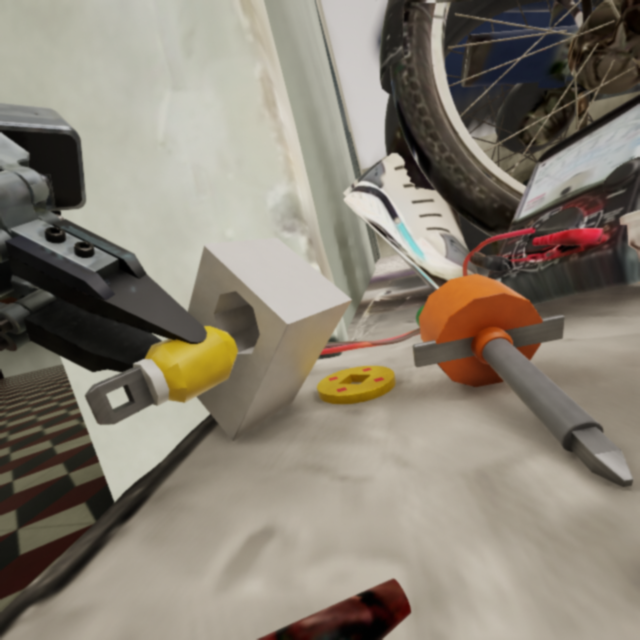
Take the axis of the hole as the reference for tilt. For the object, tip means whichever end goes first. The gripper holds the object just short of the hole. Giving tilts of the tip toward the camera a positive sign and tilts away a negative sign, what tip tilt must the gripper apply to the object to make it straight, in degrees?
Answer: -5°

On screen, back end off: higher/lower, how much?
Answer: Lower, 4°

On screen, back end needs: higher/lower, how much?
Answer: Higher, 4°

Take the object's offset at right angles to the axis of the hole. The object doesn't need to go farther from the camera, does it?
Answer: Yes, it does.

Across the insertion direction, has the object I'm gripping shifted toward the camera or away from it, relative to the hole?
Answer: It has shifted toward the camera.

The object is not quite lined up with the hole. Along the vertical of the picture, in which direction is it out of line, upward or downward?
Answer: Downward

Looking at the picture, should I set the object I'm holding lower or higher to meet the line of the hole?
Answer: higher
